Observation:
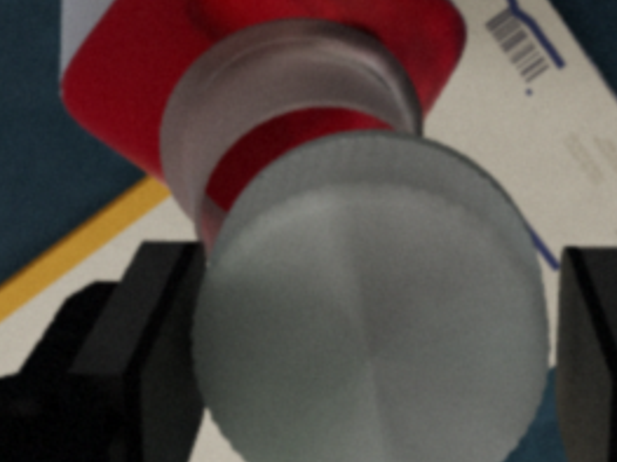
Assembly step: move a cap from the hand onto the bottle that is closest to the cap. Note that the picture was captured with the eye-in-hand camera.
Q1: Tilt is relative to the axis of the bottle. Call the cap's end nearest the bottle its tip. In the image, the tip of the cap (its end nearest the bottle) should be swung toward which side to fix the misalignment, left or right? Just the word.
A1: left
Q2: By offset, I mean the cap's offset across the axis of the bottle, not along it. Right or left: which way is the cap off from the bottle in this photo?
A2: It's off to the right.
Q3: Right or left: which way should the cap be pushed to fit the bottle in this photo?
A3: It should be pushed to the left.
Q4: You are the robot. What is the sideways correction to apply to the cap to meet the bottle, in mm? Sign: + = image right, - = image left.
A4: -4 mm
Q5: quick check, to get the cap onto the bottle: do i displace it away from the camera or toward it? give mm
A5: away from the camera, 2 mm
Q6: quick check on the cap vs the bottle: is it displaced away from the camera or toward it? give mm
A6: toward the camera, 2 mm
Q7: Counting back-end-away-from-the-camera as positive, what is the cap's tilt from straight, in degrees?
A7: -15 degrees
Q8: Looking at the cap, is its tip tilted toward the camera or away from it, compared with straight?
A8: away
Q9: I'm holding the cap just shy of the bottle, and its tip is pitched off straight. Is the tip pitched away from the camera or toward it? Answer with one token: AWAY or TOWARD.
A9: AWAY
